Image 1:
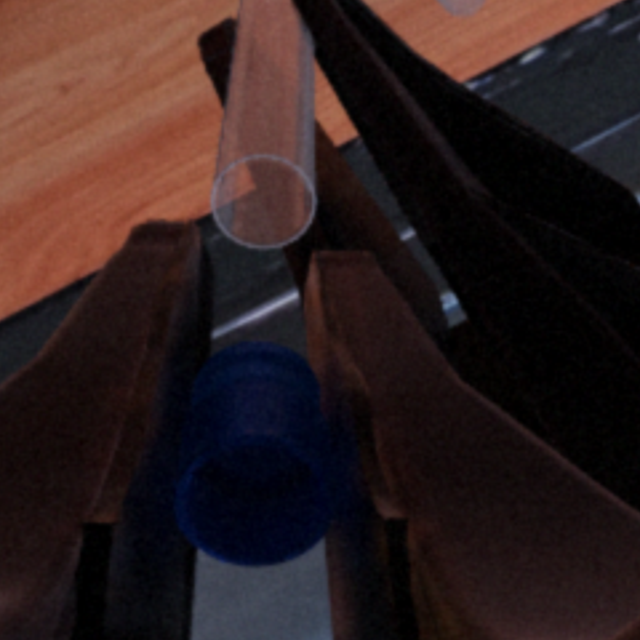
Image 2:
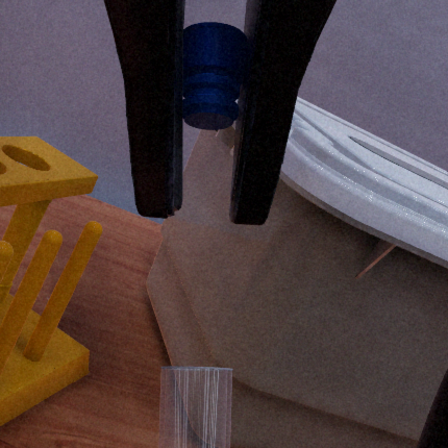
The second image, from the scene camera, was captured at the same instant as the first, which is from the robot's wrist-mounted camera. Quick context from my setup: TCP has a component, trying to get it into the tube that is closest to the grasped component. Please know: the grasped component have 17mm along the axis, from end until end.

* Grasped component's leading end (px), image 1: [256, 385]
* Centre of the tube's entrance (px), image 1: [263, 202]
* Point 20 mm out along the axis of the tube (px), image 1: [257, 288]
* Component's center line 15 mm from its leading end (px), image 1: [255, 490]
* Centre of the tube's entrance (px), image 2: [196, 367]
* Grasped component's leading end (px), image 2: [208, 121]
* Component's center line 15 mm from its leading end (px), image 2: [213, 46]
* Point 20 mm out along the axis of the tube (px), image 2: [200, 251]
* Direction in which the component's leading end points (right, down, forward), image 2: [-0.05, 0.98, -0.19]
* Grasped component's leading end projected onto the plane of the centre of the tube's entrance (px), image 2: [201, 369]
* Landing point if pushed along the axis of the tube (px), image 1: [270, 164]

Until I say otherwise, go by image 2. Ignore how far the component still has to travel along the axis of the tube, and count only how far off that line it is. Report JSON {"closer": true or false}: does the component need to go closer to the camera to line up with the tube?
{"closer": true}

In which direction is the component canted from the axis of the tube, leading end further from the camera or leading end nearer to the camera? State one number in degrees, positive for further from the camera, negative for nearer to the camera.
0

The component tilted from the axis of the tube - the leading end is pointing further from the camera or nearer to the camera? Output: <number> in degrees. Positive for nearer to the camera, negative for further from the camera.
0

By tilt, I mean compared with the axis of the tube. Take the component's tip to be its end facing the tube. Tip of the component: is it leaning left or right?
Left.

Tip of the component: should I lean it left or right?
Right.

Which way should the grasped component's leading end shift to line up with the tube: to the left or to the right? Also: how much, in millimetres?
Left, 0.7 mm

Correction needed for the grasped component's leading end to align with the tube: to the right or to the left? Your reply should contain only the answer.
Left

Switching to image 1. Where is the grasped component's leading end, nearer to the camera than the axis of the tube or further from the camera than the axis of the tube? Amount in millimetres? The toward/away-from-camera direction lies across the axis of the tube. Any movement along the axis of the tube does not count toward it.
Nearer, 4.9 mm

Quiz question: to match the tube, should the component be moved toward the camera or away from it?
Away from it
